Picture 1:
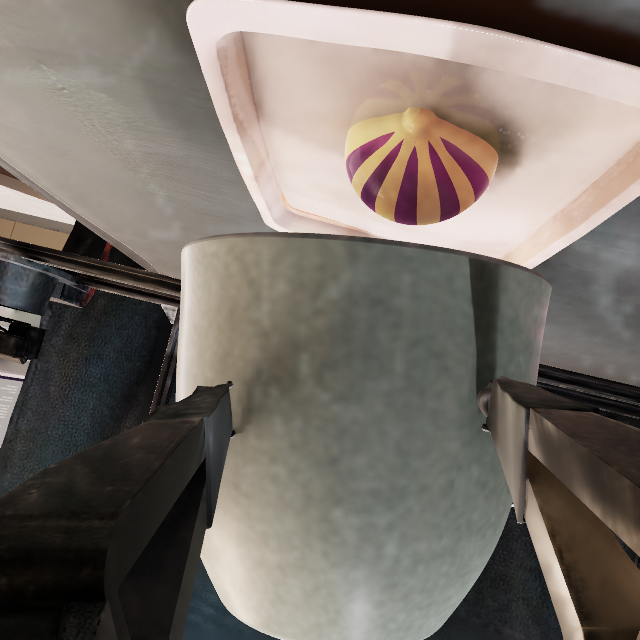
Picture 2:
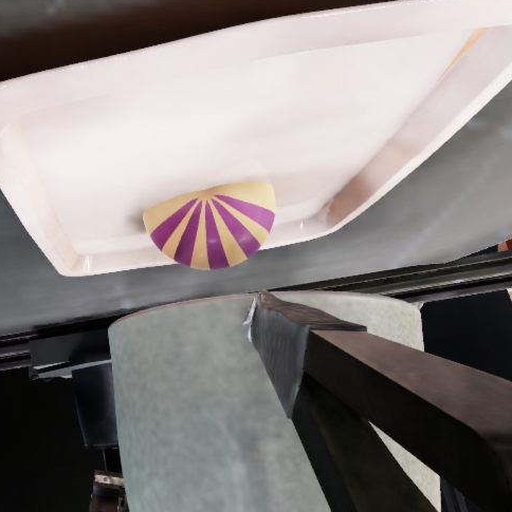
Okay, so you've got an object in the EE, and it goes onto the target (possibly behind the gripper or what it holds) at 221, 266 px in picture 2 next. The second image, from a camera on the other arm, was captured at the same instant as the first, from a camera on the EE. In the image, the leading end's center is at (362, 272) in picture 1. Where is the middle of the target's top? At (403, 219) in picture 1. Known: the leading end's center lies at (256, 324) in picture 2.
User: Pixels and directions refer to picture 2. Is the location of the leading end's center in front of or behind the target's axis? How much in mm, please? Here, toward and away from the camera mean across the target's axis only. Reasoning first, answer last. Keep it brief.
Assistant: Picture 2: leading end at (256, 324), target at (221, 266)
Picture 1: leading end at (362, 272), target at (403, 219)
Let g be the gap along the axis, d the offset away from picture 2's camera, and s the offset to the right in picture 2
s ≈ 8.5 mm
In picture 2 it looks 26.6 mm out along the axis: 0.98 g + 0.18 d = 26.6
In picture 1 it looks 20.9 mm out along the axis: 0.95 g - 0.32 d + 0.04 s = 20.9
Solving: g = 25.2 mm, d = 10.6 mm
=> behind, 10.6 mm
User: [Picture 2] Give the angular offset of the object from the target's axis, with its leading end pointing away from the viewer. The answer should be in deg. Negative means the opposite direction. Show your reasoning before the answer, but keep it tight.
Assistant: If it were straight, the object would be seen about 85° from end-on
It's seen about 80° from end-on
Its rear end leans 85 - 80 = 5° toward the viewer, so its leading end points away from the viewer
=> 5
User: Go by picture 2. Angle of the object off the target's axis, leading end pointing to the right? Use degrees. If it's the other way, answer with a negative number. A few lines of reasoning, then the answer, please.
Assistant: Leading end at (256, 324)
50 mm back along its center line: (269, 451)
If it were straight, that would be at (285, 449)
The difference has a component of 16.1 px to the left
At about 2.61 px/mm, that's 16.1 / 2.61 = 6.2 mm
Its rear end leans asin(6.2 / 50) = 7° that way, so its leading end points to the right
=> 7
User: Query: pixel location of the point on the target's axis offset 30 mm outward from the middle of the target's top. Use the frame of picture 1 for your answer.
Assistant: (385, 297)
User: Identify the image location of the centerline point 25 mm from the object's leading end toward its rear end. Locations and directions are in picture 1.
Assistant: (355, 343)
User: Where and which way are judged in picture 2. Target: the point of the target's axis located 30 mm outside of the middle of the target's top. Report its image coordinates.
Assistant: (237, 337)
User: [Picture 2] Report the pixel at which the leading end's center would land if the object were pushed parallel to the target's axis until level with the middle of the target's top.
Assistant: (242, 266)
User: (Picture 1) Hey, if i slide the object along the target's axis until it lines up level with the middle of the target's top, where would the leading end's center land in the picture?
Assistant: (378, 205)
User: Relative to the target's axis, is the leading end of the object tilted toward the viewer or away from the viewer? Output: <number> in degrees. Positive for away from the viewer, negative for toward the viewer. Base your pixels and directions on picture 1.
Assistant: -4
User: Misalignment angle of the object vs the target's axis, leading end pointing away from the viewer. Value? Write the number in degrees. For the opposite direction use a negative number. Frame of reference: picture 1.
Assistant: -4
